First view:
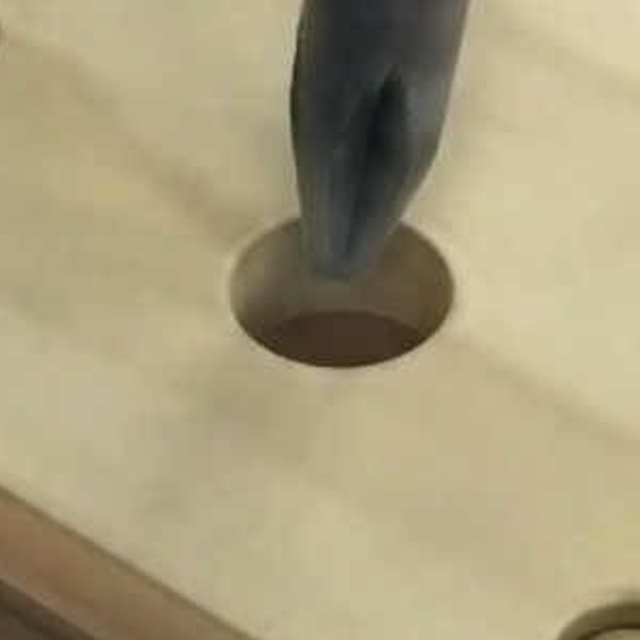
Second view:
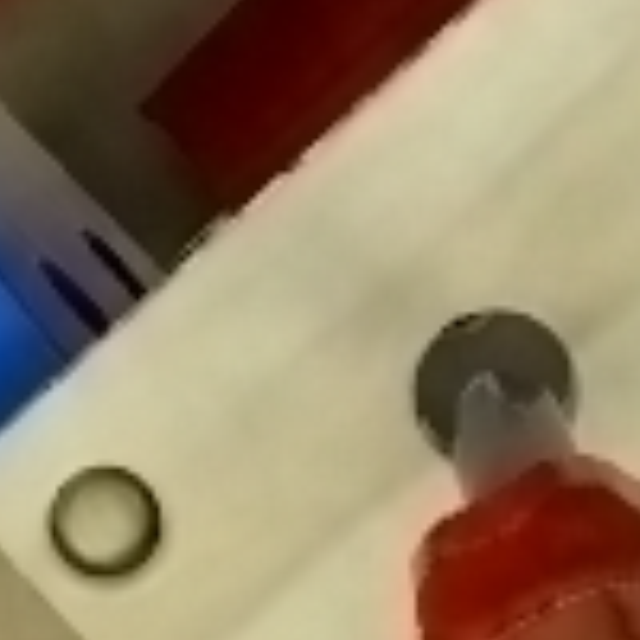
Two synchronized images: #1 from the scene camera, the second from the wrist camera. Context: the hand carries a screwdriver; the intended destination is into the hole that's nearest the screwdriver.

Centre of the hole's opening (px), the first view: x=340, y=286
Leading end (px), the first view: x=336, y=266
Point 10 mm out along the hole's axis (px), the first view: x=340, y=175
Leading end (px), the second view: x=492, y=391
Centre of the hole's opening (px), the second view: x=496, y=392
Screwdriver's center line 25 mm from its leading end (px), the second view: x=524, y=486
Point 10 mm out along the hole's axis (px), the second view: x=502, y=409
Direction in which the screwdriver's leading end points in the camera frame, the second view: [-0.01, -0.39, 0.92]
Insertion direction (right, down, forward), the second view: [0.05, -0.24, 0.97]
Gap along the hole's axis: 2.4 mm
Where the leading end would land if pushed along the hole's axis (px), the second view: x=490, y=387
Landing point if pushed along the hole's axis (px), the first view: x=336, y=292
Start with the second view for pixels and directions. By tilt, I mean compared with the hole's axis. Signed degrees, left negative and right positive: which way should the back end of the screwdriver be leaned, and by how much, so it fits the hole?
-3°
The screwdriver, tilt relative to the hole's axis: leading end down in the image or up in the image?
Up
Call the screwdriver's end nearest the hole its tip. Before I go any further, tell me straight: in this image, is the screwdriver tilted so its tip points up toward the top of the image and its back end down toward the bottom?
Yes
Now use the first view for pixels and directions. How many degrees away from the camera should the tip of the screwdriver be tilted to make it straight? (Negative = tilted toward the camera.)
5°
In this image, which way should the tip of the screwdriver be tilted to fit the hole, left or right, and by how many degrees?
Right, 8 degrees
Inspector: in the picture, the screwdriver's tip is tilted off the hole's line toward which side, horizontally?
Left
